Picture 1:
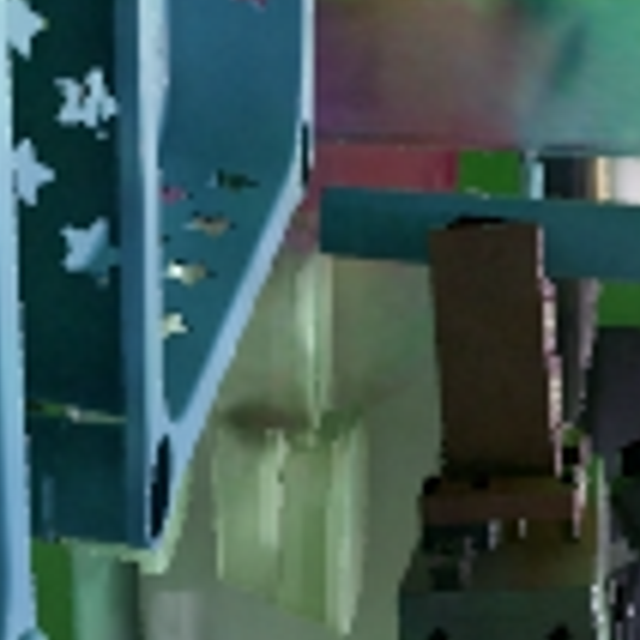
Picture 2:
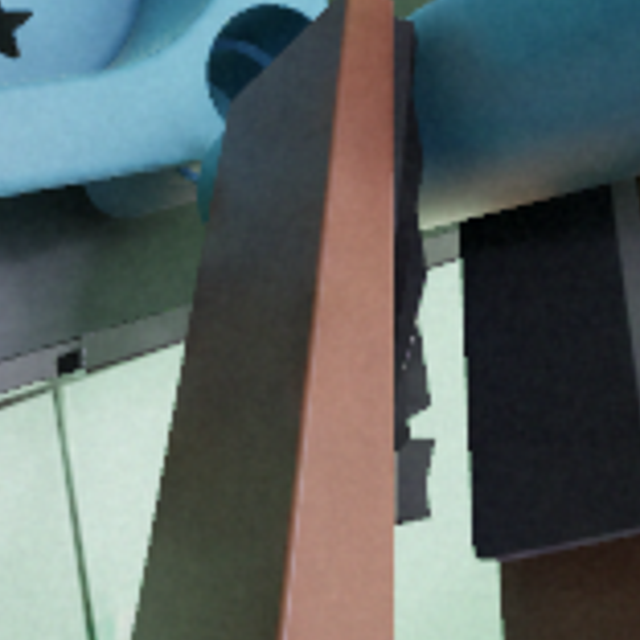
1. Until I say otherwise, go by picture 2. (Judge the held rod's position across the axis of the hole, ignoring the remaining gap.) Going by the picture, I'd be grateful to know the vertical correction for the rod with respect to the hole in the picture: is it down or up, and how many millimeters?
Up, 12.2 mm

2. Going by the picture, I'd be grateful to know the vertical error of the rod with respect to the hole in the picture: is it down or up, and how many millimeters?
Down, 12.2 mm

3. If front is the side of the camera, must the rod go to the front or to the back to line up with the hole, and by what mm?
To the back, 11.0 mm.

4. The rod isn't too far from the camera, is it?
No, it isn't.

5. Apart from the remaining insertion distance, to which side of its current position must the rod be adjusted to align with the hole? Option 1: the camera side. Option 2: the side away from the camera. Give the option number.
2
